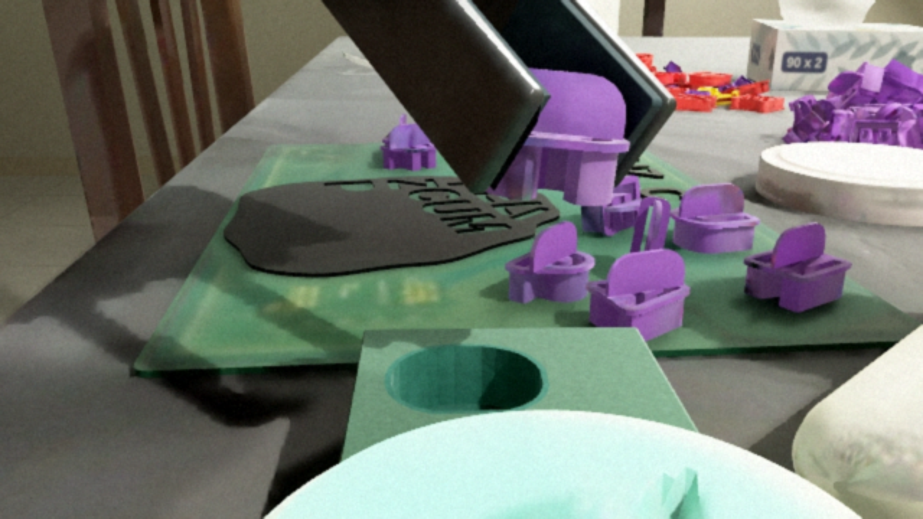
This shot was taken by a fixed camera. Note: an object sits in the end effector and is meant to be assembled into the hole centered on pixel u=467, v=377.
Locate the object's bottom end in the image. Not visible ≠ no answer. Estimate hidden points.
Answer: [544, 192]

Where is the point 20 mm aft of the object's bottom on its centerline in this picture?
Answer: [557, 87]

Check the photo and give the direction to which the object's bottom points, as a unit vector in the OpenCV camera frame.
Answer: [-0.09, 0.97, 0.24]

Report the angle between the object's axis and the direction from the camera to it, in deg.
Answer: 81.4°

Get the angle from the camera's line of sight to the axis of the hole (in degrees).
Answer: 62.8°

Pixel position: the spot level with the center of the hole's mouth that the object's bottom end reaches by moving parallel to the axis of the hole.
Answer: [538, 356]

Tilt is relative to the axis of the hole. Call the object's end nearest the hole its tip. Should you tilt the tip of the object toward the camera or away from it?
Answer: away

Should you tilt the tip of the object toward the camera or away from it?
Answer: away

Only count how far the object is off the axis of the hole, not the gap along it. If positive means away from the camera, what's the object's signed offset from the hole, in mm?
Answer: +10.3 mm

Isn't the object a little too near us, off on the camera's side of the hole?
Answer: No

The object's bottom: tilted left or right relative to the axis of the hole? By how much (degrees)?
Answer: Left, 4.8°

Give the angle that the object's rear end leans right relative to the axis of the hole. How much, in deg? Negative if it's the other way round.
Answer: 4.8
